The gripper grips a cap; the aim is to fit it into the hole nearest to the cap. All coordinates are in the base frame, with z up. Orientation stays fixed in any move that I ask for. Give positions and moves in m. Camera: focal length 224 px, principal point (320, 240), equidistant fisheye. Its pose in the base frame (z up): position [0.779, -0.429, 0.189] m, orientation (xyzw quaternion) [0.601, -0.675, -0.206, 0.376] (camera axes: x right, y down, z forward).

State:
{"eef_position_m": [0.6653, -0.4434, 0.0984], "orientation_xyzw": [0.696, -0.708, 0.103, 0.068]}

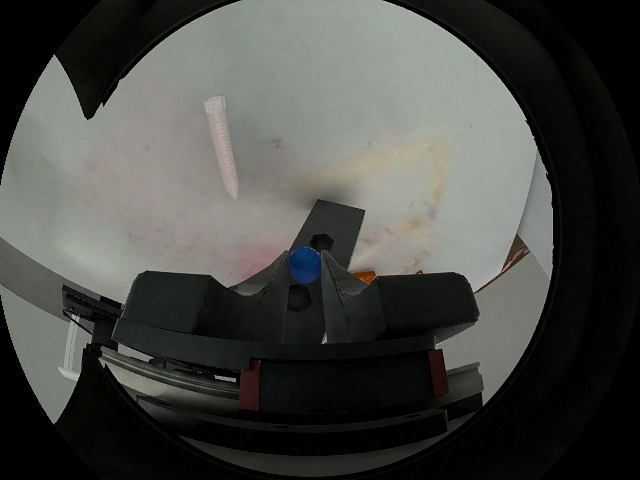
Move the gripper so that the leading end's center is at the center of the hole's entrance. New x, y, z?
[0.6381, -0.4336, 0.1042]

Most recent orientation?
[0.696, -0.708, 0.103, 0.068]

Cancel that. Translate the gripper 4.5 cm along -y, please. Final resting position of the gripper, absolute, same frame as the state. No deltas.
[0.6653, -0.4884, 0.0984]
